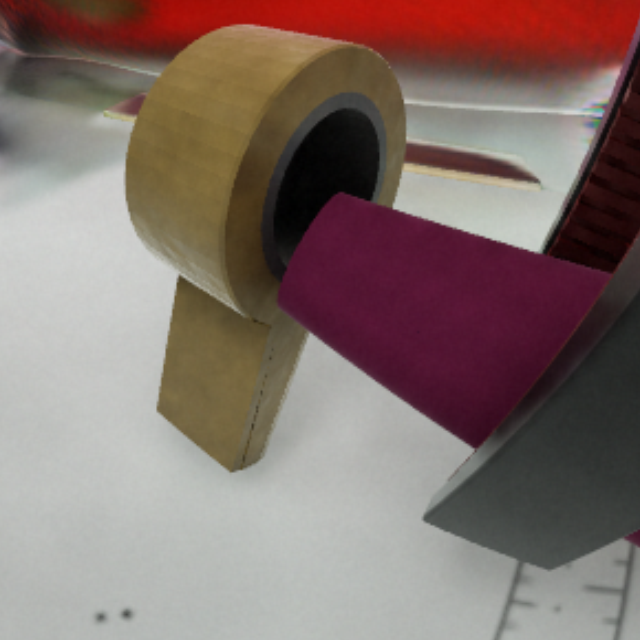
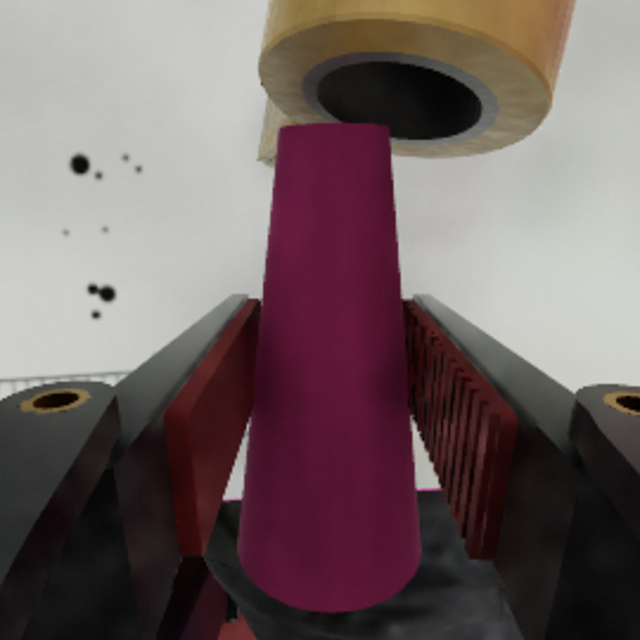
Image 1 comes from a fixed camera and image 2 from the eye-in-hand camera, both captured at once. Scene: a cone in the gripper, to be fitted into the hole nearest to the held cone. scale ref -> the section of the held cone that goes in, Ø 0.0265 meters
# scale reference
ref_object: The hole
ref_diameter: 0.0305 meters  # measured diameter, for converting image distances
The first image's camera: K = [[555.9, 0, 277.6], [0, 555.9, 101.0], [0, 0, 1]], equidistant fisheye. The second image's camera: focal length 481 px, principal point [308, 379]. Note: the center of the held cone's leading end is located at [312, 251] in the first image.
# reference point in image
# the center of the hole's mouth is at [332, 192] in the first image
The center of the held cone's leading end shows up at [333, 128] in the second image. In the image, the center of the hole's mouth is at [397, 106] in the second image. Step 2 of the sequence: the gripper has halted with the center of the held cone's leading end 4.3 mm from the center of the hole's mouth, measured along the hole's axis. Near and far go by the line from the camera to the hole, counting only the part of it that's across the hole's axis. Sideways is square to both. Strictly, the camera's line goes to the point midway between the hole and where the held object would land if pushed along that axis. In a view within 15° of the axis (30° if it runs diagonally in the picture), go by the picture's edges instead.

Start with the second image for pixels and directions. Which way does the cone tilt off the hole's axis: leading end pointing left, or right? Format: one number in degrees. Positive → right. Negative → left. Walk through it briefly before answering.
Leading end at [333, 128]
50 mm back along its center line: [332, 366]
If it were straight, that would be at [288, 377]
The difference has a component of 40.1 px right
At about 4.49 px/mm, that's 40.1 / 4.49 = 8.9 mm
Its back end leans asin(8.9 / 50) = 10° that way, so its leading end points left
=> -10
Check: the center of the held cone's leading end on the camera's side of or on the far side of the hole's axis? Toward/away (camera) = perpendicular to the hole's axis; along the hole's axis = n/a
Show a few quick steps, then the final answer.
The second image: leading end at [333, 128], hole at [397, 106]
The first image: leading end at [312, 251], hole at [332, 192]
Let g be the gap along the axis, d the offset away from the second image's camera, and s the offset to the right in the second image
s ≈ -11.2 mm
In the second image it looks 5.1 mm out along the axis: 0.92 g + 0.39 d + 0.02 s = 5.1
In the first image it looks 10.1 mm across the axis (down is positive): 0.76 d - 0.65 s = 10.1
Solving: g = 4.2 mm, d = 3.7 mm
=> far side
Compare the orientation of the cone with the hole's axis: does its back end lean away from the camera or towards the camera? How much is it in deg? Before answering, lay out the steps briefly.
If it were straight, the cone would be seen about 70° from end-on
It's seen about 86° from end-on
Its back end leans 86 - 70 = 16° away from the camera, so its leading end points towards the camera
=> away, 16°
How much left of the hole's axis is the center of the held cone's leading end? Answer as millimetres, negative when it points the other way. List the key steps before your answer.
Leading end at [333, 128], hole at [397, 106]
Gap along the axis ≈ 4.3 mm
Pushed straight in, it lands at [337, 105]
Its miss has a component of 58.9 px left
Scale that way ≈ 5.27 px/mm
Offset = 58.9 / 5.27 = 11.2 mm
=> 11.2
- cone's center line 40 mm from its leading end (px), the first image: [534, 360]
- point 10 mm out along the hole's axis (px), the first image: [380, 211]
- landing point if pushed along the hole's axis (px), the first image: [292, 241]
